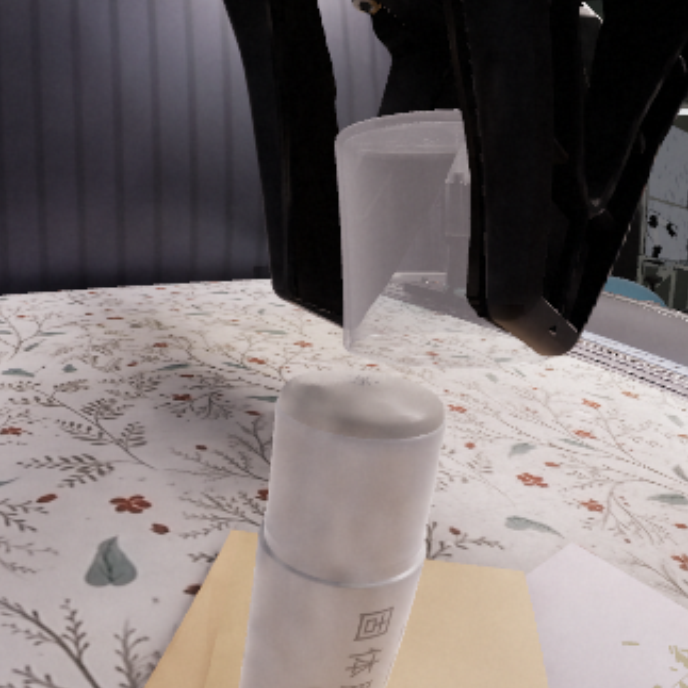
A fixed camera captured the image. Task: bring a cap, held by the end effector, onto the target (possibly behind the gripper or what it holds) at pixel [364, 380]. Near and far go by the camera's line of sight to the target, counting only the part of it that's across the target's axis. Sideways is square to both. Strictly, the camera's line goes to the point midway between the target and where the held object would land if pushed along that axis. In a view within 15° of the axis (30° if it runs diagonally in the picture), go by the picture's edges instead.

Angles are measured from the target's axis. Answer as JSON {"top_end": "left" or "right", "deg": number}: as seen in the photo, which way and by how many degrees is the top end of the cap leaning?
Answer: {"top_end": "left", "deg": 6}
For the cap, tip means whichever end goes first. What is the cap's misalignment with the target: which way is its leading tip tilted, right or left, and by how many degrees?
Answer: Right, 6 degrees
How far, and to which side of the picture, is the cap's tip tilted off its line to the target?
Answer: 6° to the right
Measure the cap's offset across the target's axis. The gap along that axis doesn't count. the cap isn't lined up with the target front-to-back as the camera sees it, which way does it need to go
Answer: back, away from the camera
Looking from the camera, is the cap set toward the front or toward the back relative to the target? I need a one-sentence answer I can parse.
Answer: It is set toward the front.
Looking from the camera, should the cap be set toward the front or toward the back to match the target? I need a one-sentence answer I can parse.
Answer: It should be set toward the back.
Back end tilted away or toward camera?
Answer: away
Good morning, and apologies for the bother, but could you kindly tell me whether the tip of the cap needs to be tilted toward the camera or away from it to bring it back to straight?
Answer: Away
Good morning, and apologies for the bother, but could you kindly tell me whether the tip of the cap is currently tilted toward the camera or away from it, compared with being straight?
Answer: Toward
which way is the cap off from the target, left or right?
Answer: right
